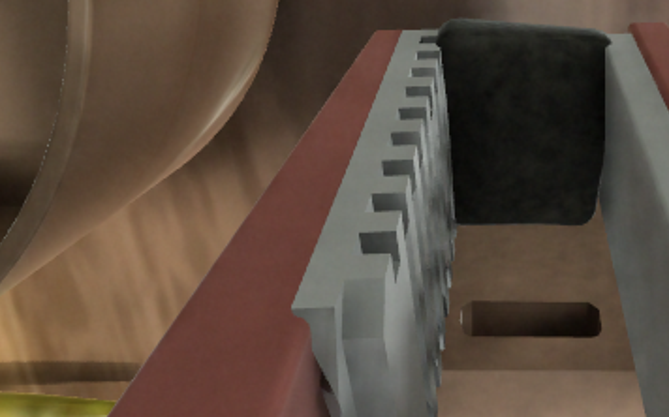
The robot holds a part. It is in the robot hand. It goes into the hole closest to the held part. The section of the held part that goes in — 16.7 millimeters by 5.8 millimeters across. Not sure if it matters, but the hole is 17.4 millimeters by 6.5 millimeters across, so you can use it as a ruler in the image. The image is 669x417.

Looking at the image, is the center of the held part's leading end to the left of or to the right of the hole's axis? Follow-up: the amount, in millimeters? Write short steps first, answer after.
Leading end at (519,221), hole at (530,318)
Gap along the axis ≈ 17.2 mm
Pushed straight in, it lands at (515,342)
Its miss has a component of 14.8 px left
Scale that way ≈ 8.28 px/mm
Offset = 14.8 / 8.28 = 1.8 mm
=> 1.8 mm left
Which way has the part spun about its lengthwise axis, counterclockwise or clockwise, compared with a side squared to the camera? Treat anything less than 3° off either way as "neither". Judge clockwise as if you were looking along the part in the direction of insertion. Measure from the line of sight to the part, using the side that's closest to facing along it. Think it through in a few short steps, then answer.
Across its leading end, its midline runs from (445,219) to (592,223)
Square to the camera, that would run from (446,217) to (592,225)
So it's rolled about 2° counterclockwise
=> neither
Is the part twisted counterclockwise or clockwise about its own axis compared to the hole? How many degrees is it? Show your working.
Across its leading end, its midline runs from (445,219) to (592,223)
Matched to the hole, that would run from (445,219) to (592,223)
So it's rolled about 0°
=> 0°
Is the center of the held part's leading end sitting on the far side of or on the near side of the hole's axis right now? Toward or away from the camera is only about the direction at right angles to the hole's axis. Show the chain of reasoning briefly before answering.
Leading end at (519,221), hole at (530,318)
Gap along the axis ≈ 17.2 mm
Pushed straight in, it lands at (515,342)
Its miss has a component of 24.3 px to the near side
Scale that way ≈ 5.75 px/mm
Offset = 24.3 / 5.75 = 4.2 mm
=> near side
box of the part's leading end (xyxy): [444, 208, 593, 235]
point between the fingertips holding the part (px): (525,117)
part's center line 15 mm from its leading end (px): (526,90)
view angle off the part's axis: 57°
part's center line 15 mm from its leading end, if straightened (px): (524,92)
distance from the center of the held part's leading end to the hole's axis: 4.6 mm
